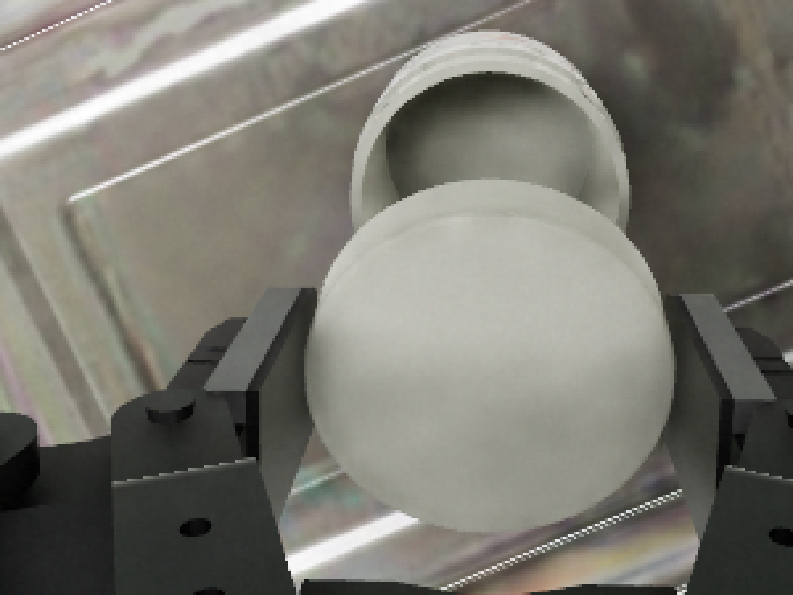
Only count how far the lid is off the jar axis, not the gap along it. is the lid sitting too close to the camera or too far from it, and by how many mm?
too far from the camera, 18.2 mm
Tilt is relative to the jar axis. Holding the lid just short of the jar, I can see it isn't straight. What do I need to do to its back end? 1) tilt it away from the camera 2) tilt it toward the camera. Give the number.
2
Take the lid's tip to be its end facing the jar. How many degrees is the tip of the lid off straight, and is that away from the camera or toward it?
10.9°, toward the camera
